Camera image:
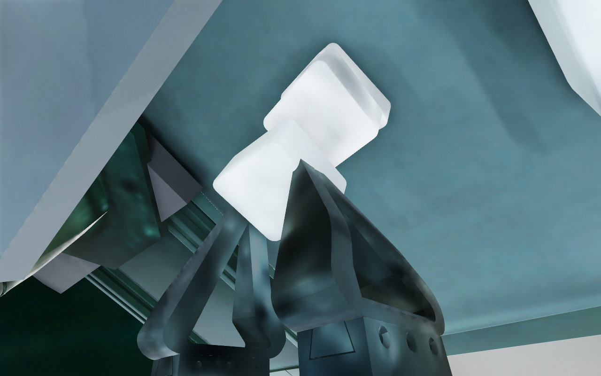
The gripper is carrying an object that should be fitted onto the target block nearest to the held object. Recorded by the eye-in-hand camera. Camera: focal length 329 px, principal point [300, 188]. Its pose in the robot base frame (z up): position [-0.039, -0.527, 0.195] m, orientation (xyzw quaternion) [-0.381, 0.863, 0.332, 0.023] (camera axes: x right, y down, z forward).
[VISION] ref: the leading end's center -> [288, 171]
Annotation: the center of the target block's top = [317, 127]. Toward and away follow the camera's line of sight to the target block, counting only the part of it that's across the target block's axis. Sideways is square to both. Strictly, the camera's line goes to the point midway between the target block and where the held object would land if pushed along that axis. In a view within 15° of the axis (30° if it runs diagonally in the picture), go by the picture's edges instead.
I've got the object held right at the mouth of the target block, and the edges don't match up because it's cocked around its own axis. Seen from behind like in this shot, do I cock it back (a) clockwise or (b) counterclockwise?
b

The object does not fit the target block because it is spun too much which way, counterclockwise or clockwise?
clockwise

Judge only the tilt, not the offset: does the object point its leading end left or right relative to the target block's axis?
left
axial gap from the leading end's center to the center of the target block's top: 7.0 mm

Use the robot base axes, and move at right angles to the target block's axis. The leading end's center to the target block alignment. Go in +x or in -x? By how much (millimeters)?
+x, 5.3 mm

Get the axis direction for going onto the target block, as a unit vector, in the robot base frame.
[0.00, 0.00, -1.00]

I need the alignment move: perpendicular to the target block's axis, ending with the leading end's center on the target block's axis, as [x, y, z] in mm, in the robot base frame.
[5.3, -22.4, 0.0]

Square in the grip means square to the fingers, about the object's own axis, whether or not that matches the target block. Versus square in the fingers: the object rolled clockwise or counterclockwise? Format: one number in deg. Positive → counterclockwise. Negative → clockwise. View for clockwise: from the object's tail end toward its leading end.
-0.5

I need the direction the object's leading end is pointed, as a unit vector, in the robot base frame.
[0.05, -0.01, -1.00]
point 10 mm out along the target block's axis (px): [311, 137]

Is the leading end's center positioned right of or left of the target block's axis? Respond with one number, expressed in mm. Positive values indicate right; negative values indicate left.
-0.6
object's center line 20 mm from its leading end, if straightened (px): [272, 196]

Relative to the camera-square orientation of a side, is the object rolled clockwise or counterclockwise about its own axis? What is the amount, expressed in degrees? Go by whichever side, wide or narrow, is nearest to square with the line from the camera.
clockwise, 23.9°
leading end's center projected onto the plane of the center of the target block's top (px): [293, 163]

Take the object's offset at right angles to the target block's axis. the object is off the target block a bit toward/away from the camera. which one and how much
away, 23.0 mm

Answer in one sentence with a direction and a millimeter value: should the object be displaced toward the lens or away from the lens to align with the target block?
It should be displaced 23.0 mm toward the lens.
